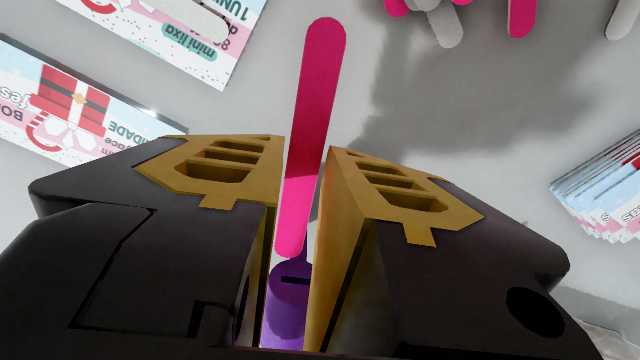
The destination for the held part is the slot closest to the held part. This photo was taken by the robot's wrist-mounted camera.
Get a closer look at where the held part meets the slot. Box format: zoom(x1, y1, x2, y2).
zoom(190, 170, 330, 310)
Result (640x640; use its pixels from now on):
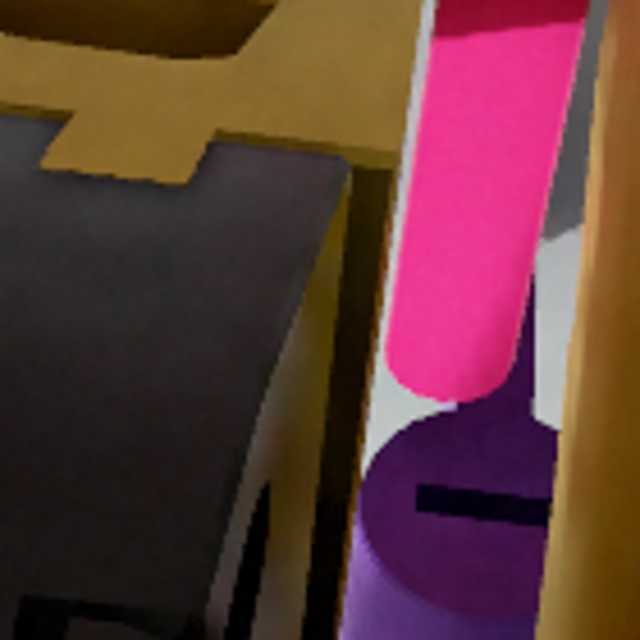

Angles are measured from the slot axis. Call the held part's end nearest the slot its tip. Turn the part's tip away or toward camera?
away

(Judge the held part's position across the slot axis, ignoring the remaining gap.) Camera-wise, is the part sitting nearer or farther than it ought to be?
farther

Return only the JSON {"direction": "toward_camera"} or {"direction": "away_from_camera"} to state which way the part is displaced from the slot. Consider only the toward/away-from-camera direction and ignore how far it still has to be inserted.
{"direction": "away_from_camera"}

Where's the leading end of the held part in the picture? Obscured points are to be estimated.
(441,396)

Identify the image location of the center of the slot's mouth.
(489,506)

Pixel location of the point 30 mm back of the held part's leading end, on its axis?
(496,92)

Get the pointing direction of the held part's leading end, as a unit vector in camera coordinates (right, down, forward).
[-0.18, 0.82, 0.54]

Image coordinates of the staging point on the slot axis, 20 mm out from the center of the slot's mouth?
(529,330)

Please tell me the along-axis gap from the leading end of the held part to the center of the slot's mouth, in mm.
7 mm

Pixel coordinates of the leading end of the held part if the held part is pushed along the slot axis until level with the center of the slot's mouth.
(430,453)
